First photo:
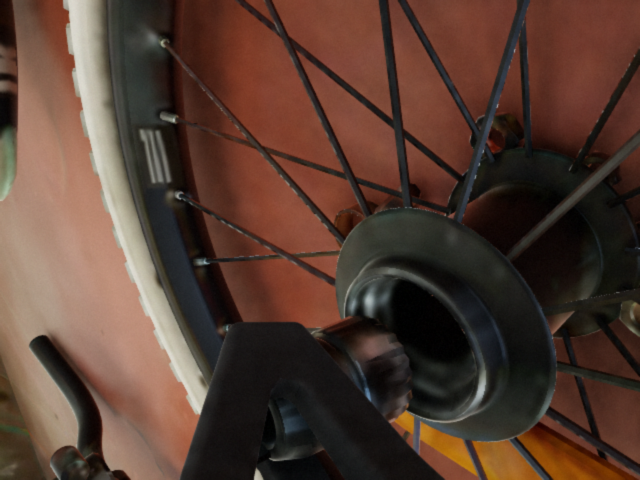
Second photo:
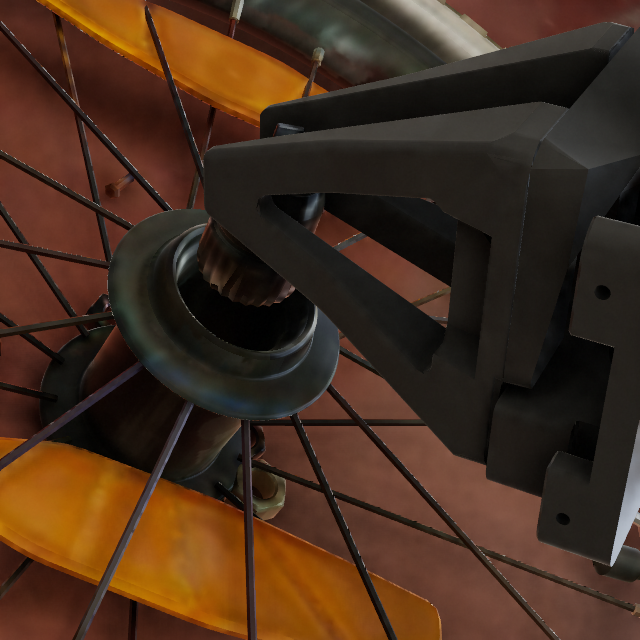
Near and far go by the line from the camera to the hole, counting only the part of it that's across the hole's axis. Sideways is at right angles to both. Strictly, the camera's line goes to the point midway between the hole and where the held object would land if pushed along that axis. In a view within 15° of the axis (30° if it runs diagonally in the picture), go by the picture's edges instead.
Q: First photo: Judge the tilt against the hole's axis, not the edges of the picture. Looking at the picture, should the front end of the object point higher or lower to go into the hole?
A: higher
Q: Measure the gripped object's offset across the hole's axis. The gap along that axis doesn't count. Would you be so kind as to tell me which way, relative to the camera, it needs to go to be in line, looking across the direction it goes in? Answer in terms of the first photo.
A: Toward the camera
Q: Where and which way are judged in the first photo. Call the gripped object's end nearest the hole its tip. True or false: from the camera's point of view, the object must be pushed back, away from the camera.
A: False
